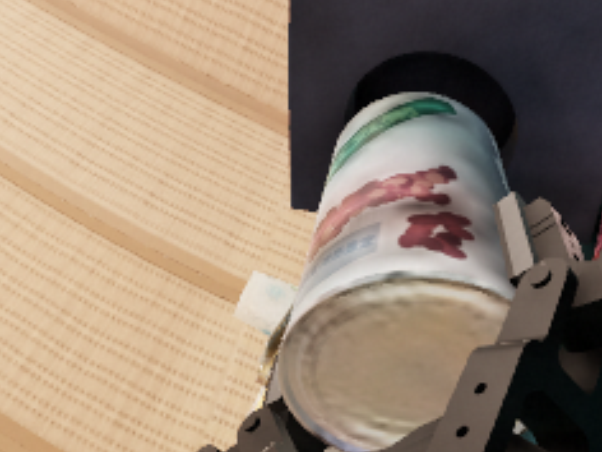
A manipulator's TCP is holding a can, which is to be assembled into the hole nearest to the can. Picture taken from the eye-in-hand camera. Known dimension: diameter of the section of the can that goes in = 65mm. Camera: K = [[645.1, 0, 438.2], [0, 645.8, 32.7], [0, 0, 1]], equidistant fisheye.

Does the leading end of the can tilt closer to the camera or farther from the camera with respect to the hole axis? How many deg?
farther, 6 deg
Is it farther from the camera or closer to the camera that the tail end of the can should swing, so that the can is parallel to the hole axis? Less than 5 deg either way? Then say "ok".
farther
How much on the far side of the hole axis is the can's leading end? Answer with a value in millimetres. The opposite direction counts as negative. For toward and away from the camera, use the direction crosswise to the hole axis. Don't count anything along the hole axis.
10.3
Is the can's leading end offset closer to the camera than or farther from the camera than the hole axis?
farther
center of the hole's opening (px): (429, 133)
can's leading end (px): (416, 171)
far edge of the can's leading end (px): (402, 240)
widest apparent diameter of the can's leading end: 167 px
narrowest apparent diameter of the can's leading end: 148 px
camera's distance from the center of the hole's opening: 25.7 cm
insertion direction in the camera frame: [0.08, -0.33, 0.94]
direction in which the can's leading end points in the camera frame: [-0.03, -0.25, 0.97]
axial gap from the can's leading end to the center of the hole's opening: 12.9 mm
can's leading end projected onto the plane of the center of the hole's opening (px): (420, 154)
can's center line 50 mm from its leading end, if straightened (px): (398, 251)
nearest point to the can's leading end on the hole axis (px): (426, 149)
